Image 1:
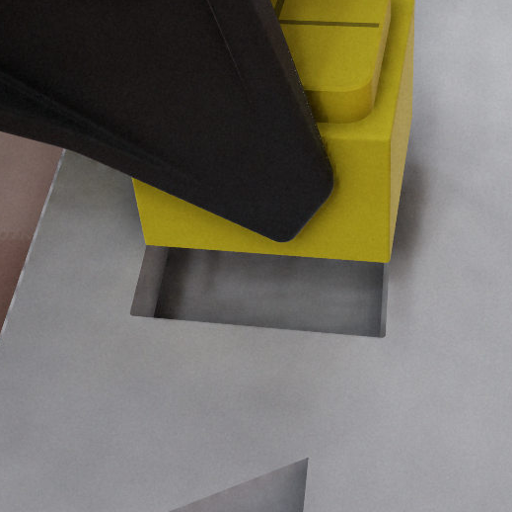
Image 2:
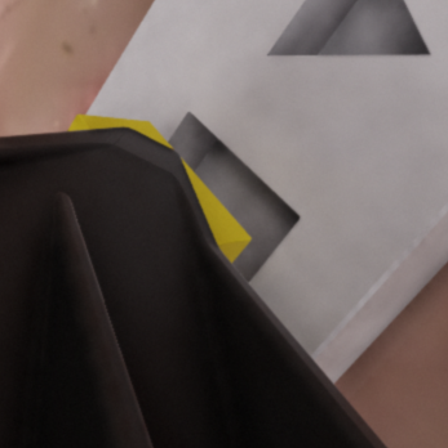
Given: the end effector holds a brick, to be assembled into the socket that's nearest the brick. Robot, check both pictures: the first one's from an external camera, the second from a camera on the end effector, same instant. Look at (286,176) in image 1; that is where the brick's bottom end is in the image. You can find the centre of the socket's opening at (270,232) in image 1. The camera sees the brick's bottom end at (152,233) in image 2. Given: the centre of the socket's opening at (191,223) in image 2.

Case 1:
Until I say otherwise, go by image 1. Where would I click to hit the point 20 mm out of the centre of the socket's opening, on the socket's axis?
(270,123)
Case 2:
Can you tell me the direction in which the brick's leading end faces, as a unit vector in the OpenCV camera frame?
[0.07, 0.72, 0.69]
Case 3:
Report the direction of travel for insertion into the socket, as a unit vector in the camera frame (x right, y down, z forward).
[-0.01, 0.65, 0.76]
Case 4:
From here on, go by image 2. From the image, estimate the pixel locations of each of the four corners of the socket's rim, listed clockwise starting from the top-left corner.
(188,110), (301,217), (194,350), (109,228)
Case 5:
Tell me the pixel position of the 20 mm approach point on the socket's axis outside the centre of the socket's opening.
(120,216)
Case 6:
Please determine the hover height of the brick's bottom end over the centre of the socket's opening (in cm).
0.65
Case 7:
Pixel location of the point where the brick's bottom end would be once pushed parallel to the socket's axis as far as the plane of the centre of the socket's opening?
(174,235)
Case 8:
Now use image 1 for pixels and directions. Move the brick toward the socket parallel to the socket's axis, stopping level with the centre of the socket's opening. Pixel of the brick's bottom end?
(285,209)
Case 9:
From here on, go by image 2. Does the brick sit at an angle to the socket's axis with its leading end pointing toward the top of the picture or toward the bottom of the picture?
up
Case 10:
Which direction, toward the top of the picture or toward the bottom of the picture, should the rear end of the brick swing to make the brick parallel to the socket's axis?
up
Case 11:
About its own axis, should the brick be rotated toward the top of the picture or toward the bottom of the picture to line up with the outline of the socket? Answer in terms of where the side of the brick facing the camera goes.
up
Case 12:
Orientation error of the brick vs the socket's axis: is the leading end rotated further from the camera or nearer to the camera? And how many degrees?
1° further
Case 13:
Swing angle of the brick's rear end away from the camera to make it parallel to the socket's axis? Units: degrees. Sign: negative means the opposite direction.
+1
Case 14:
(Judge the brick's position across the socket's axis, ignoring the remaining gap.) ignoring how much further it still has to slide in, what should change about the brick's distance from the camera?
make it closer
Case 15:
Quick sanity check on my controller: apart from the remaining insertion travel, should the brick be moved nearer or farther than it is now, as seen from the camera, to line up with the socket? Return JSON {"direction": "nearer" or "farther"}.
{"direction": "nearer"}
